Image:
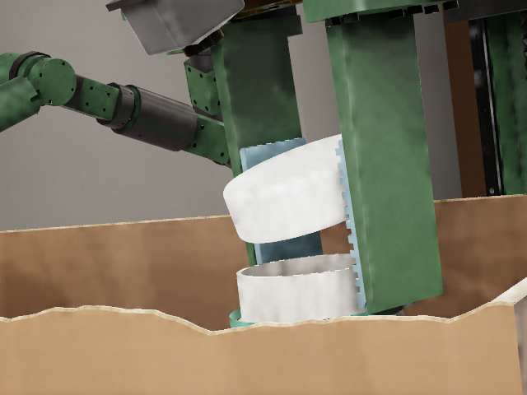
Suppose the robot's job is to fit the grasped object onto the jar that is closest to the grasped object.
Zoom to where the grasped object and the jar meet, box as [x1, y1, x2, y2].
[230, 60, 520, 350]
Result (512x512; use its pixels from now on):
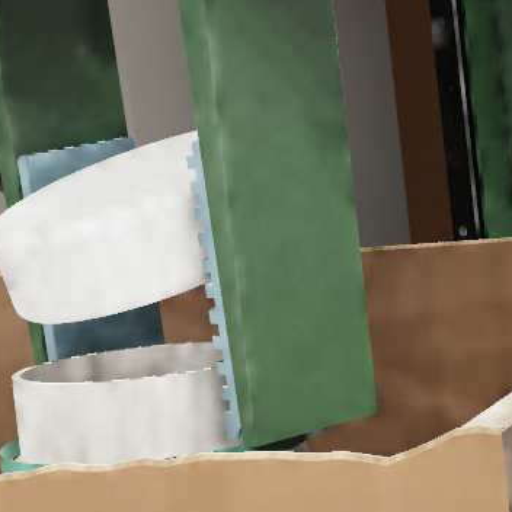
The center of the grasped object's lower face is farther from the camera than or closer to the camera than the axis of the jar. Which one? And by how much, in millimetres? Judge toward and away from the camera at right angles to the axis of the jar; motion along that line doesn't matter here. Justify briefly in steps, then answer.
Leading end at x=161, y=264, jar at x=141, y=361
Gap along the axis ≈ 15.2 mm
Pushed straight on, it lands at x=172, y=355
Its miss has a component of 3.0 px farther from the camera
Scale that way ≈ 0.72 px/mm
Offset = 3.0 / 0.72 = 4.2 mm
Final answer: 4.2 mm farther
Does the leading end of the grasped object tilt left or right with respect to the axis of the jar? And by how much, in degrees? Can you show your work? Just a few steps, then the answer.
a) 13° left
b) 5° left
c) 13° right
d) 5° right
Leading end at x=161, y=264
10 mm back along its center line: x=141, y=208
If it were straight, that would be at x=154, y=203
The difference has a component of 13.9 px left
At about 6.09 px/mm, that's 13.9 / 6.09 = 2.3 mm
Its top leans asin(2.3 / 10) = 13° that way, so its leading end points right
Final answer: c
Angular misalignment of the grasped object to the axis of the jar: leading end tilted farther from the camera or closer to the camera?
Farther
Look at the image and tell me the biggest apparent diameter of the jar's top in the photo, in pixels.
263
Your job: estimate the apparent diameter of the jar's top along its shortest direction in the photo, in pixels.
32
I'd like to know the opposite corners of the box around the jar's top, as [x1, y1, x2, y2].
[11, 341, 272, 384]
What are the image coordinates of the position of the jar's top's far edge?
x=141, y=346
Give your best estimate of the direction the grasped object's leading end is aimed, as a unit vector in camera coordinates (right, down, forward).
[0.34, 0.92, 0.20]
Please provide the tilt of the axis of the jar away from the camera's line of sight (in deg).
83
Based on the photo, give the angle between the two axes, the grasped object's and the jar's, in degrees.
16
